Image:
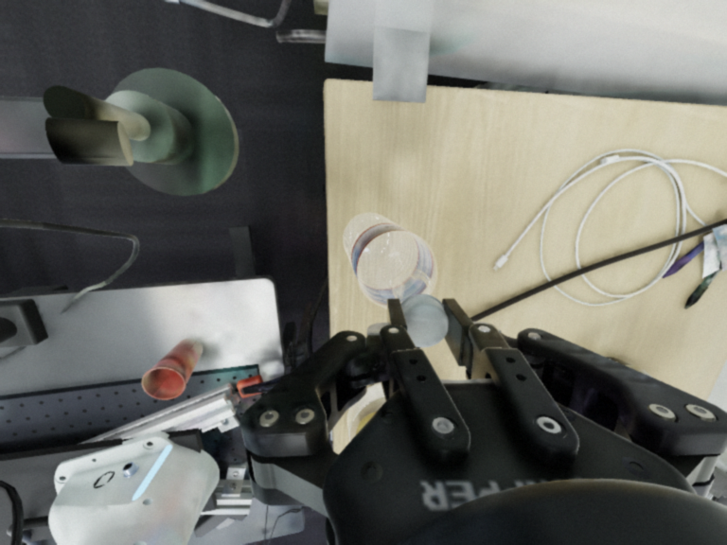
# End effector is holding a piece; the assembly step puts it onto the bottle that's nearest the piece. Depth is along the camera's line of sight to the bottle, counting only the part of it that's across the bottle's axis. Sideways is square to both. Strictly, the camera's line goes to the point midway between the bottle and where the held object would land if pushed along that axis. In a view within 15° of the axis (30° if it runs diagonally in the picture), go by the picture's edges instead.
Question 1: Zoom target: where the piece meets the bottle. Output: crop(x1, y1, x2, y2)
crop(360, 270, 470, 380)
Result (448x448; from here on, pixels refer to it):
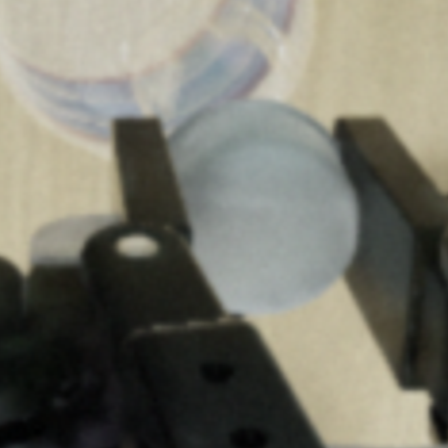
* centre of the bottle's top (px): [232, 98]
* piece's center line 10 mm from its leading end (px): [259, 224]
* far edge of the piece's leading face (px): [303, 262]
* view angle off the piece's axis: 28°
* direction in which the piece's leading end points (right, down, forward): [0.02, -0.30, 0.95]
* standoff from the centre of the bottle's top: 0.0173 m
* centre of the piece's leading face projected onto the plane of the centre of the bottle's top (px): [209, 141]

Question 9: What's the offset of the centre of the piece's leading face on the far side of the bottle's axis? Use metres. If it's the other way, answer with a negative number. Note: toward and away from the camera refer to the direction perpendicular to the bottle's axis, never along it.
0.0035

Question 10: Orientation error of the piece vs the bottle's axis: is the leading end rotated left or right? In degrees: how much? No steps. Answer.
right, 7°

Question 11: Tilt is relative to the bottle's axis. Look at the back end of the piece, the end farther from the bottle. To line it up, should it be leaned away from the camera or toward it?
Away

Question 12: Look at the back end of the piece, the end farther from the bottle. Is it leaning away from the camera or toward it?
Toward it
